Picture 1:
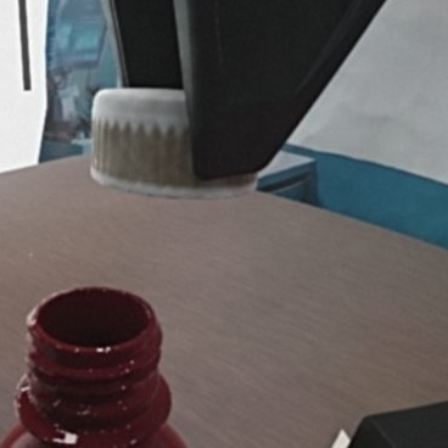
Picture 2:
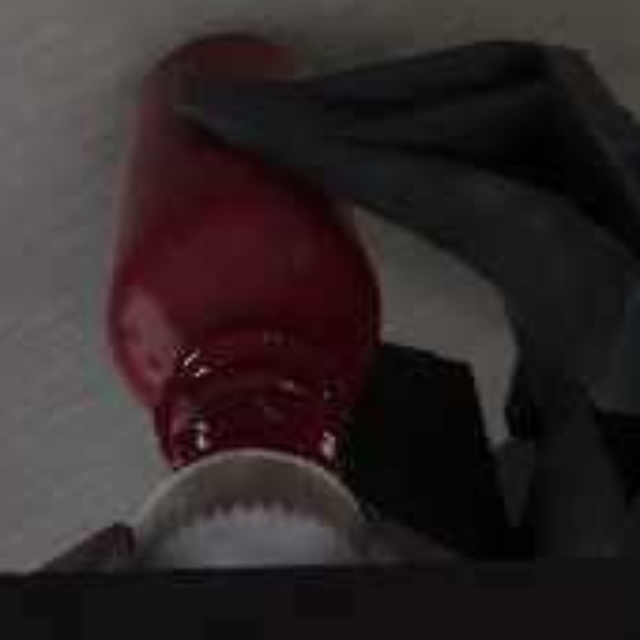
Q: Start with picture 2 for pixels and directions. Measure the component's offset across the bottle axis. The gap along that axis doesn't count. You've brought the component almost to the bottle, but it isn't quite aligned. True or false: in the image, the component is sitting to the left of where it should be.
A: True

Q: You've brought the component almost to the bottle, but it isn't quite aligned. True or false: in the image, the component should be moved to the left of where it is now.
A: False

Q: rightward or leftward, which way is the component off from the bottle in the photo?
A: leftward

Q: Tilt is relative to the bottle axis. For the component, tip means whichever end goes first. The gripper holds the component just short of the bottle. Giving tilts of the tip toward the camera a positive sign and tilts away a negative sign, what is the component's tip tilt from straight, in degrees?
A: -1.8°

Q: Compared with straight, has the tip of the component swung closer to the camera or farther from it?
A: farther

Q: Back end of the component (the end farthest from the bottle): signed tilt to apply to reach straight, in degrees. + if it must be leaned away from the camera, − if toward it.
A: 1.8°

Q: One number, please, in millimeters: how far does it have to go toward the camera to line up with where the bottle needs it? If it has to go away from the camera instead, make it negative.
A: -16.0 mm
